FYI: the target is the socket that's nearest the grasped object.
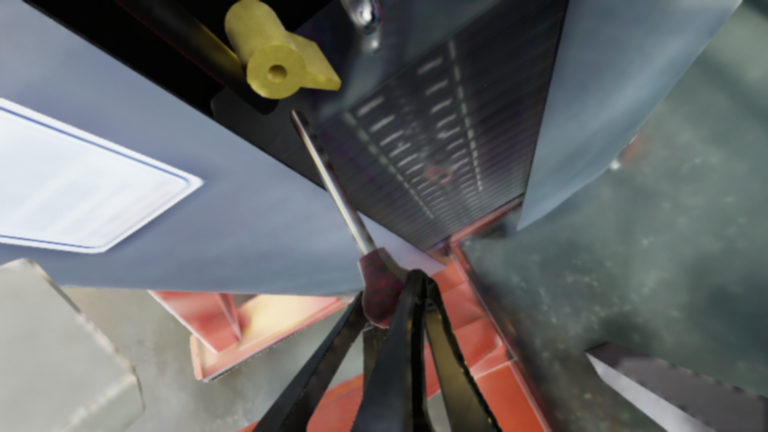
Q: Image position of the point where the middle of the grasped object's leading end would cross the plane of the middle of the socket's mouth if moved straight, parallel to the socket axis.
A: (275, 76)
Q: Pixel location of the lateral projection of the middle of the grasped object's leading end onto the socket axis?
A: (295, 108)
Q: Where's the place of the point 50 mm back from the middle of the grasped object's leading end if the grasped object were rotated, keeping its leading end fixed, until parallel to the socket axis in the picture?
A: (329, 179)
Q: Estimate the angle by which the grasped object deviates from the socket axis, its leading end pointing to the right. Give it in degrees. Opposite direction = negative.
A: -1
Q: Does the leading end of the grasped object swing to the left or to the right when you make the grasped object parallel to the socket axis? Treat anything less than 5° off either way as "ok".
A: ok
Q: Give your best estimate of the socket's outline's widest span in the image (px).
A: 20 px
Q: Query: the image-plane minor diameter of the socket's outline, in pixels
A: 18 px
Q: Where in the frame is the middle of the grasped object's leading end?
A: (293, 111)
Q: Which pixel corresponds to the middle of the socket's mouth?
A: (277, 73)
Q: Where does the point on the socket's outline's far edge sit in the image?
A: (281, 81)
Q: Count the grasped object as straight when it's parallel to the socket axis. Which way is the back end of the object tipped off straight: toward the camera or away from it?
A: The back end is tipped away from the camera.
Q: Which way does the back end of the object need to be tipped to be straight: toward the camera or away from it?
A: The back end needs to be tipped toward the camera.
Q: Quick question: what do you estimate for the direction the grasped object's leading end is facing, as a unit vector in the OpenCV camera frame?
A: [-0.48, -0.83, 0.28]
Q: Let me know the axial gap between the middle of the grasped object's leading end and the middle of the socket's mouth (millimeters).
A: 31.6 mm
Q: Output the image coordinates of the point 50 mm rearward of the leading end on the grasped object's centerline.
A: (334, 185)
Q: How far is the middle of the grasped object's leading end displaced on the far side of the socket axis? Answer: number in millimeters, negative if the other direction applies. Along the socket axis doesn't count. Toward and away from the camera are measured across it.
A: 0.9
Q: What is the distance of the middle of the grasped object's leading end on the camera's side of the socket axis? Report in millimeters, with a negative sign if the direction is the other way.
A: -0.9
